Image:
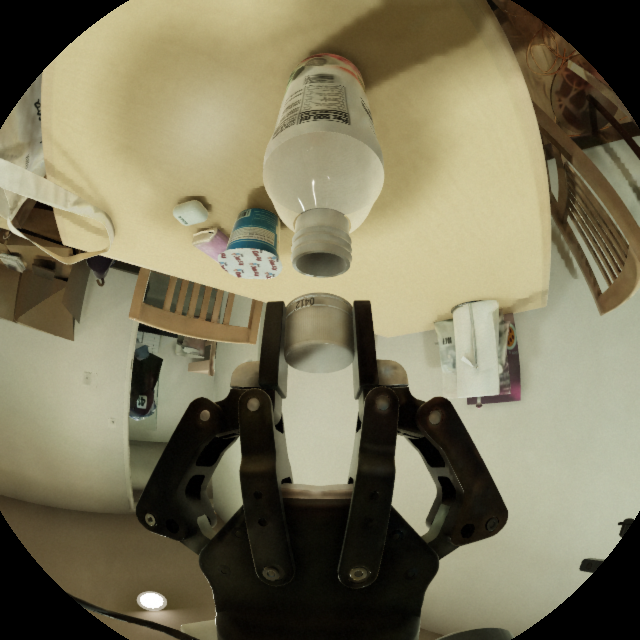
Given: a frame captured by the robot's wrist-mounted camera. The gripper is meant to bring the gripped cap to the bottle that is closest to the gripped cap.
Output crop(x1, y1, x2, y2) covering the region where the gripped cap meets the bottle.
crop(250, 210, 410, 370)
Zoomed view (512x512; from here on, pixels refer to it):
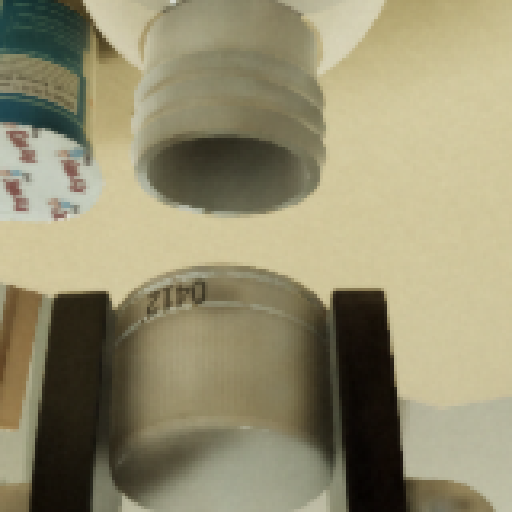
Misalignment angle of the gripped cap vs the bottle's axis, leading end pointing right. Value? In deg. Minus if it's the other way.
-1
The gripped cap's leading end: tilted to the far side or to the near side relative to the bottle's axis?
Far side
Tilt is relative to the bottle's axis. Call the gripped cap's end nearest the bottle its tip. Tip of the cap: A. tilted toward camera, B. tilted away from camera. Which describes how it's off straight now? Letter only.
B
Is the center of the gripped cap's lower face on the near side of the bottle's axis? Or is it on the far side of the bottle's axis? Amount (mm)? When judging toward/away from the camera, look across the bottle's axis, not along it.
Far side, 15.6 mm
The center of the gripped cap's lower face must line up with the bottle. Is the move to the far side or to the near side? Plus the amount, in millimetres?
Near side, 15.6 mm
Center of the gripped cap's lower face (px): (222, 335)
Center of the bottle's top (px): (227, 177)
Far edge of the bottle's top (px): (226, 217)
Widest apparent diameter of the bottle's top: 186 px
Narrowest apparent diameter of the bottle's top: 87 px
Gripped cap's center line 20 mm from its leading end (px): (221, 459)
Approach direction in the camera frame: [0.02, -0.96, 0.27]
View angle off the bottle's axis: 62°
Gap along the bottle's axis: 17.5 mm
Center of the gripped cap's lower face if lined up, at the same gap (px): (224, 299)
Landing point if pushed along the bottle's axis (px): (225, 225)
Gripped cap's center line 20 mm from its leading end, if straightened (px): (218, 473)
